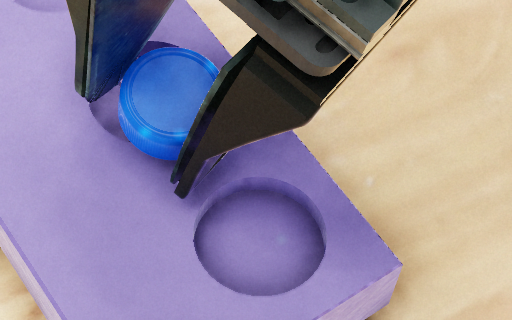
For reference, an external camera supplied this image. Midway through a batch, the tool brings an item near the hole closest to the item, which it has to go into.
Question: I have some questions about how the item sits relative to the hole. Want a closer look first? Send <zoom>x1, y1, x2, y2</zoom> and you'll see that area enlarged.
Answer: <zoom>10, 0, 310, 300</zoom>
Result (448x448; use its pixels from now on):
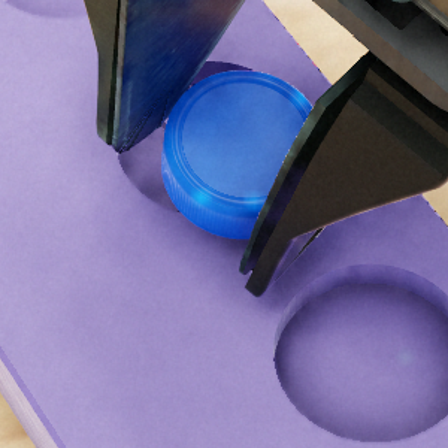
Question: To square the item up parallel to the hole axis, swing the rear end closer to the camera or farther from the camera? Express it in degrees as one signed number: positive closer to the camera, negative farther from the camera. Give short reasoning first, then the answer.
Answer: If it were straight, the item would be seen about 33° from end-on
It's seen about 24° from end-on
Its rear end leans 33 - 24 = 9° closer to the camera, so its lower end points farther from the camera
So: -9
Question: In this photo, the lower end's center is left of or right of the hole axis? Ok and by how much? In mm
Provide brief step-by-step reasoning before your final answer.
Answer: Lower end at (241,165), hole at (209,136)
Gap along the axis ≈ 3.4 mm
Pushed straight in, it lands at (241,175)
Its miss has a component of 30.9 px right
Scale that way ≈ 5.19 px/mm
Offset = 30.9 / 5.19 = 6.0 mm
So: right, 6.0 mm
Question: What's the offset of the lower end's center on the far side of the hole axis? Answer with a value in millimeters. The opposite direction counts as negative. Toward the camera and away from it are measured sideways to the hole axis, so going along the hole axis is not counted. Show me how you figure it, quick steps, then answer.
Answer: Lower end at (241,165), hole at (209,136)
Gap along the axis ≈ 3.4 mm
Pushed straight in, it lands at (241,175)
Its miss has a component of 40.1 px closer to the camera
Scale that way ≈ 4.31 px/mm
Offset = 40.1 / 4.31 = 9.3 mm
So: -9.3
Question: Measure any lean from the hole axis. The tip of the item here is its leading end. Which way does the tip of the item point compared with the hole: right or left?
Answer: Left
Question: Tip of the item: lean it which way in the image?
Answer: Right
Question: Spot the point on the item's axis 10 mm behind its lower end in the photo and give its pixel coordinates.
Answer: (245,143)
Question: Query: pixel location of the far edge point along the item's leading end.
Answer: (239,93)
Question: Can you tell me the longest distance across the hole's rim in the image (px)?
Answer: 187 px
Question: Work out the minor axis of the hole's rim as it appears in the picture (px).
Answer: 153 px
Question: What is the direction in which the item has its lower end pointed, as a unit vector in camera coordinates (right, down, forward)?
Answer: [-0.13, 0.37, 0.92]
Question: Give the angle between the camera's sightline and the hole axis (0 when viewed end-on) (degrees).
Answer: 34°
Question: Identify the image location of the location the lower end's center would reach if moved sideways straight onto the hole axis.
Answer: (208,126)
